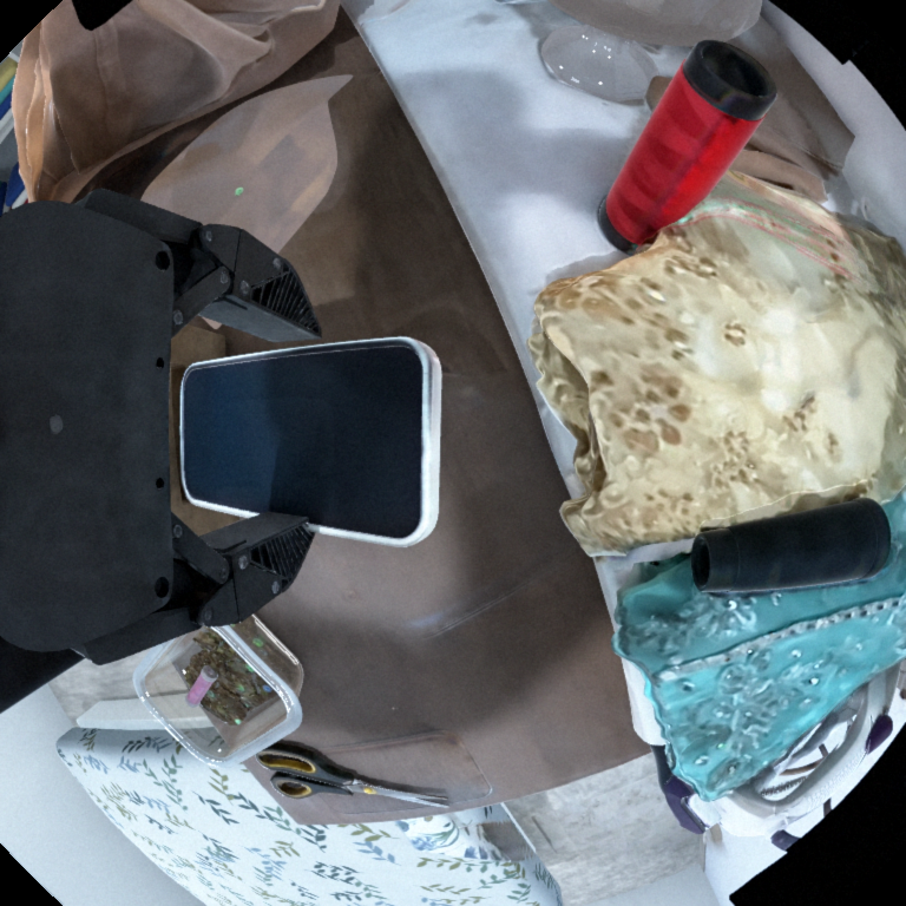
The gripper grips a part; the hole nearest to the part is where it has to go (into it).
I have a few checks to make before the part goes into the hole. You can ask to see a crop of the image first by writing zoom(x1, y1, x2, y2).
zoom(70, 130, 520, 580)
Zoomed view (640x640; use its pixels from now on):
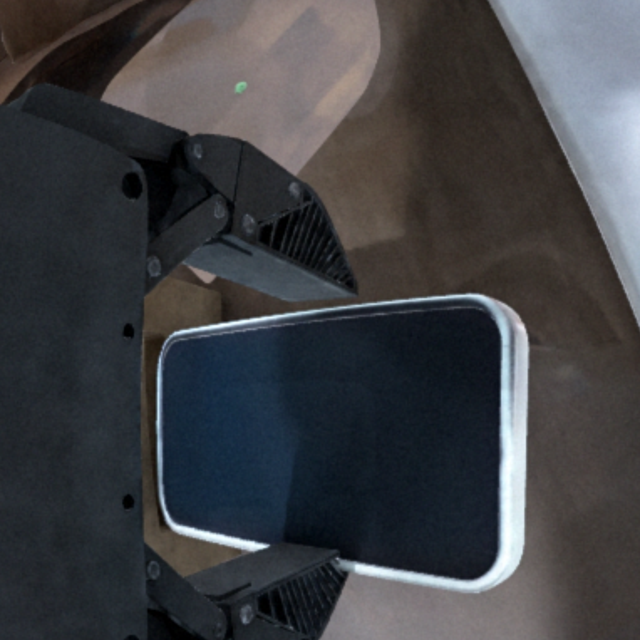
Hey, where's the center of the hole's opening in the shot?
(159,431)
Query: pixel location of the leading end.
(166,432)
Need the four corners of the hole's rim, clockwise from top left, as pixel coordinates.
(144,330), (165,334), (181,527), (160,534)
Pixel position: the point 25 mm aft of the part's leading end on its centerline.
(199,433)
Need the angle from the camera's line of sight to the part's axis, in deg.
33
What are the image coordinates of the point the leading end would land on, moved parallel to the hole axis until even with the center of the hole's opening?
(159,432)
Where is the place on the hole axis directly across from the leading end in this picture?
(166,430)
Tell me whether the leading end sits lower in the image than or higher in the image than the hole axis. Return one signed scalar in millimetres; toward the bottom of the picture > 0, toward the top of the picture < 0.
1
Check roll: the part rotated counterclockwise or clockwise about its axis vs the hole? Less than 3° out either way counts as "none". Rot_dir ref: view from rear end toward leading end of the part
none
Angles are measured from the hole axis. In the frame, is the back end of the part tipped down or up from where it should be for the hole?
down
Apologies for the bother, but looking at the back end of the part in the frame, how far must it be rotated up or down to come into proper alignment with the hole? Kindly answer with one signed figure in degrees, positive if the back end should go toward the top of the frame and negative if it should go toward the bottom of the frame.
+5°
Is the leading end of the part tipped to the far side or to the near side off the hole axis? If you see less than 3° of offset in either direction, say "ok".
Far side
